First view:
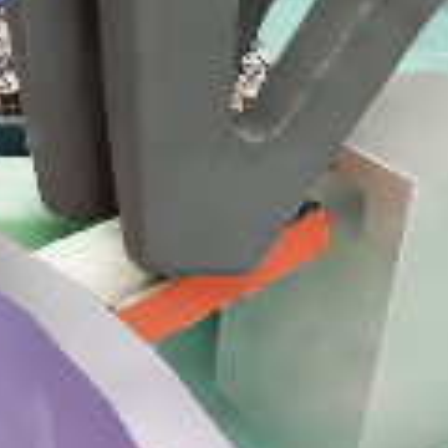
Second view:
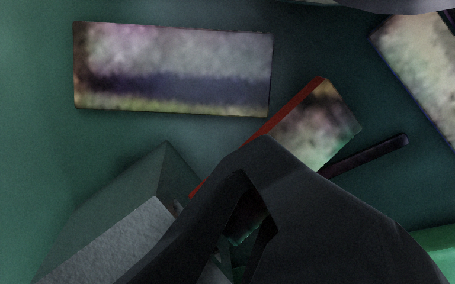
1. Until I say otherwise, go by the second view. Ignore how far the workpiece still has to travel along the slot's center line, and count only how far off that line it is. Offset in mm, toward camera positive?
-3.3 mm
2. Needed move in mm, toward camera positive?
3.3 mm
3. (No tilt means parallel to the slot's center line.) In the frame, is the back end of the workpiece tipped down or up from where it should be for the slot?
up
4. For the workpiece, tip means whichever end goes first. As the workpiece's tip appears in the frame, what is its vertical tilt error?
Tip tilted down
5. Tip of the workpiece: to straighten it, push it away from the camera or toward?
Away
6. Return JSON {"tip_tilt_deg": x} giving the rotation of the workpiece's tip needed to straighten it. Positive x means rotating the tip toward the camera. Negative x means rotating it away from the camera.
{"tip_tilt_deg": -7.9}
